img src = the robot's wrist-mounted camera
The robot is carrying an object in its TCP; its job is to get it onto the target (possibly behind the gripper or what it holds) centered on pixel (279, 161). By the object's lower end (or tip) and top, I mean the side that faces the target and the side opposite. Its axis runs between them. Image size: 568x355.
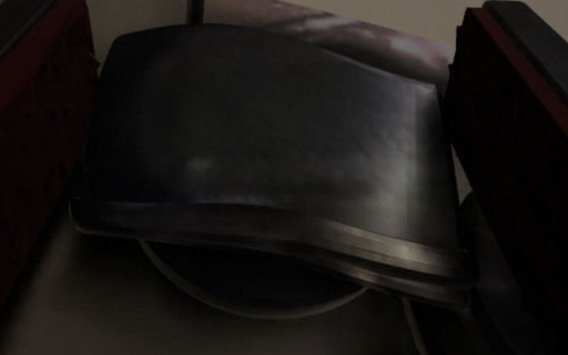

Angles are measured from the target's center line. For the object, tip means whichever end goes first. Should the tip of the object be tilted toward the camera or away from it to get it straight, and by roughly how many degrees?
Toward the camera, 9°
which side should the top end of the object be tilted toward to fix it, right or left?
right
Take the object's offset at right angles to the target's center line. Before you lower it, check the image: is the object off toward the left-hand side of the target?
Yes
